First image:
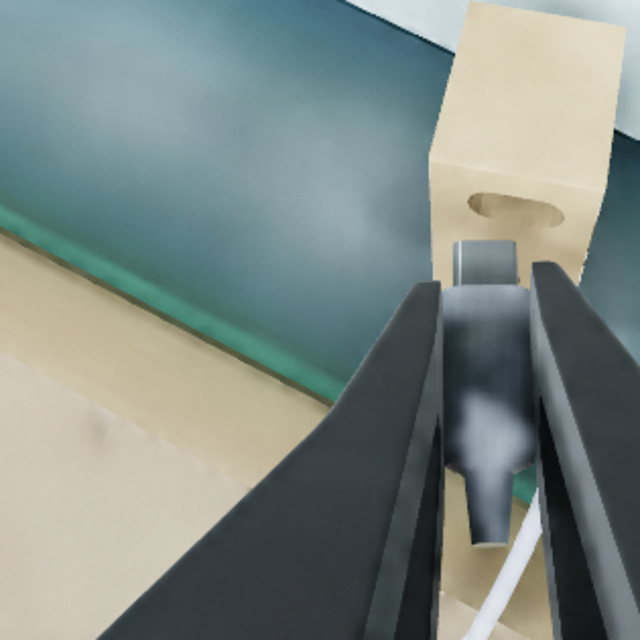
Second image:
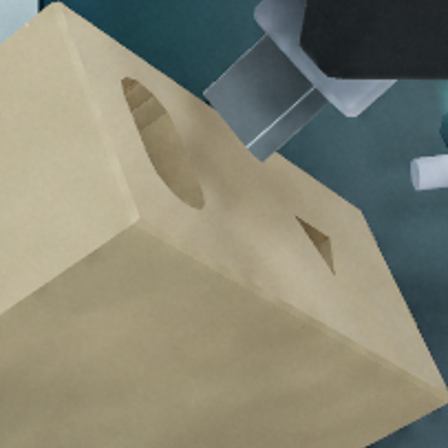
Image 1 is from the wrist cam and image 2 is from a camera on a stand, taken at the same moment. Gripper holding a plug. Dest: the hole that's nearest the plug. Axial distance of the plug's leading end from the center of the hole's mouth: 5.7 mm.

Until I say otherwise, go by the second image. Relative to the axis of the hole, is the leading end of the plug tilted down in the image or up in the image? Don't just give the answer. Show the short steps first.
Leading end at (232, 127)
10 mm back along its center line: (336, 31)
If it were straight, that would be at (347, 47)
The difference has a component of 19.0 px up in the image
At about 13.89 px/mm, that's 19.0 / 13.89 = 1.4 mm
Its rear end leans asin(1.4 / 10) = 8° that way, so its leading end points down in the image
Final answer: down
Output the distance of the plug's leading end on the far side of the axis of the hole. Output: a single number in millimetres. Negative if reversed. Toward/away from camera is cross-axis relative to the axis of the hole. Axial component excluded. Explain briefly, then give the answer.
The second image: leading end at (232, 127), hole at (162, 141)
The first image: leading end at (484, 243), hole at (515, 210)
Let g be the gap along the axis, d the offset away from the second image's camera, and s the offset downward in the second image
s ≈ 2.1 mm
In the second image it looks 4.8 mm out along the axis: 0.95 g + 0.31 d = 4.8
In the first image it looks -3.1 mm across the axis (right is positive): 0.64 d - 0.77 s = -3.1
Solving: g = 5.8 mm, d = -2.3 mm
Final answer: -2.3
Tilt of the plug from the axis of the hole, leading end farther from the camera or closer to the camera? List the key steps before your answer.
If it were straight, the plug would be seen about 75° from end-on
It's seen about 84° from end-on
Its rear end leans 84 - 75 = 9° farther from the camera, so its leading end points closer to the camera
Final answer: closer
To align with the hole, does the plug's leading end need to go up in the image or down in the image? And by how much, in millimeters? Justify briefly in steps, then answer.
Leading end at (232, 127), hole at (162, 141)
Gap along the axis ≈ 5.7 mm
Pushed straight in, it lands at (171, 169)
Its miss has a component of 27.6 px down in the image
Scale that way ≈ 12.89 px/mm
Offset = 27.6 / 12.89 = 2.1 mm
Final answer: up, 2.1 mm
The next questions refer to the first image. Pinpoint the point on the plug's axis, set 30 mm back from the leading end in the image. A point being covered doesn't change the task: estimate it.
(489, 499)
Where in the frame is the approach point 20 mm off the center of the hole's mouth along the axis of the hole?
(487, 358)
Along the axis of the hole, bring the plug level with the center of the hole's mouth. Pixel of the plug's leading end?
(492, 204)
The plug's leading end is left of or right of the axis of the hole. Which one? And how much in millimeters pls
left, 3.1 mm
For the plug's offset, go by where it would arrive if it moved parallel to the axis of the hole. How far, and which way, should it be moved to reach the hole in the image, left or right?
3.1 mm right
